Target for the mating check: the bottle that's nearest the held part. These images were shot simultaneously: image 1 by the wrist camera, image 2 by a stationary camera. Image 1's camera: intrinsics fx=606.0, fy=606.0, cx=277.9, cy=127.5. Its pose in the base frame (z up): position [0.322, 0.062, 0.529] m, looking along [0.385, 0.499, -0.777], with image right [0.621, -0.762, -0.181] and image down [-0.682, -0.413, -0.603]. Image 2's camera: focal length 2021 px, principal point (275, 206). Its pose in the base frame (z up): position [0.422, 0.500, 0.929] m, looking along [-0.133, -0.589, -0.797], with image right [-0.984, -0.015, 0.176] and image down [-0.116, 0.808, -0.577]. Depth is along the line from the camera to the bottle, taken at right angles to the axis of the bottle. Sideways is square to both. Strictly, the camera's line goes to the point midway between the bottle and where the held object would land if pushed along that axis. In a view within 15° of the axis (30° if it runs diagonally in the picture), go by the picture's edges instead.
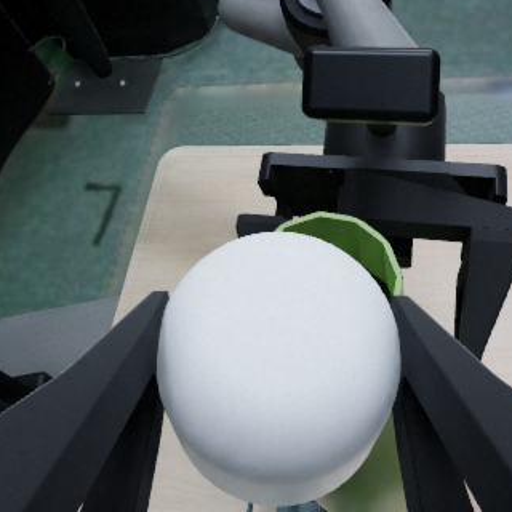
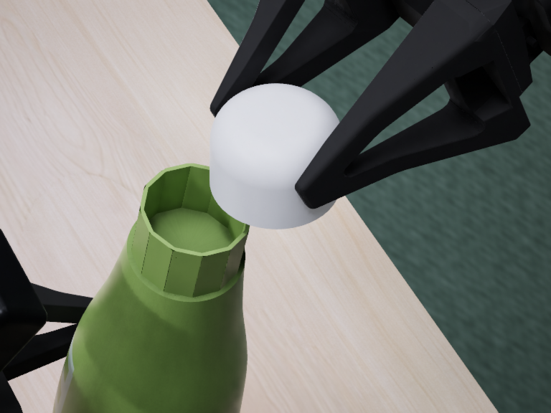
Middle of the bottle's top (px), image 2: (196, 208)
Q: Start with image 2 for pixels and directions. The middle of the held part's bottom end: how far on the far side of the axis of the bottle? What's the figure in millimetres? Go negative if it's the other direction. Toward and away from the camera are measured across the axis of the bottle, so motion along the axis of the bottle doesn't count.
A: 13
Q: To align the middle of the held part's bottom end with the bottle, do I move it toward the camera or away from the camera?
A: Toward
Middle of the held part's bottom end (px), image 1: (277, 381)
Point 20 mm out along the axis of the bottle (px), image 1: (309, 242)
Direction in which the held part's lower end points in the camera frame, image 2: [-0.02, 0.69, 0.72]
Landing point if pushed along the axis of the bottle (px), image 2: (270, 196)
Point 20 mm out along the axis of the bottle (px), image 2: (205, 172)
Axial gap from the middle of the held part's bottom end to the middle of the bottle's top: 9 mm
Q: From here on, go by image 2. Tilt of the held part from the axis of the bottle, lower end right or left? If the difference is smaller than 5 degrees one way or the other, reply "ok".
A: Right
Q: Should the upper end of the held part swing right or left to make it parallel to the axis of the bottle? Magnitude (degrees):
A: Right, 10 degrees
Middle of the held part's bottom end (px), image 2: (275, 181)
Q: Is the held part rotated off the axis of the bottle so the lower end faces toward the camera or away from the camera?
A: Toward
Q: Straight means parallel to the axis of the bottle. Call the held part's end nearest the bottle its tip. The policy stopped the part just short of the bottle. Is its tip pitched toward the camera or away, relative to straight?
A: Its tip is pitched toward the camera.
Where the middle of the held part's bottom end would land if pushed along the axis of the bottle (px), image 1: (284, 392)
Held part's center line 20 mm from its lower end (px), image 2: (276, 137)
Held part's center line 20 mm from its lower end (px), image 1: (279, 345)
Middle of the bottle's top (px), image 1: (321, 281)
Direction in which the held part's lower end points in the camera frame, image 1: [-0.02, 0.64, 0.77]
